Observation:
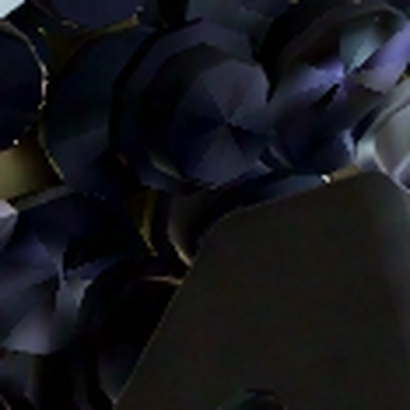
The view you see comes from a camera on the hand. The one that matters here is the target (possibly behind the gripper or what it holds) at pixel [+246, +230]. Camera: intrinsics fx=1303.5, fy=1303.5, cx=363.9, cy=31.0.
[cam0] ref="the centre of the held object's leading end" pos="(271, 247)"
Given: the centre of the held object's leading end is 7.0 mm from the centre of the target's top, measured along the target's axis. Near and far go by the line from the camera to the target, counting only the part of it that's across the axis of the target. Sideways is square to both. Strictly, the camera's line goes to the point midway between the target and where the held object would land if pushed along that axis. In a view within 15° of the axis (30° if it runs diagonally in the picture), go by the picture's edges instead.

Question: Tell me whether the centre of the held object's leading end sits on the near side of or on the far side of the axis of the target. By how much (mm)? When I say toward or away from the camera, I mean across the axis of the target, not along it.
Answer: 3.6 mm to the near side
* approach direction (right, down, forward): [-0.59, -0.33, 0.73]
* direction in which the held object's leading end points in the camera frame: [-0.58, -0.37, 0.73]
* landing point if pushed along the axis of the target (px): (222, 206)
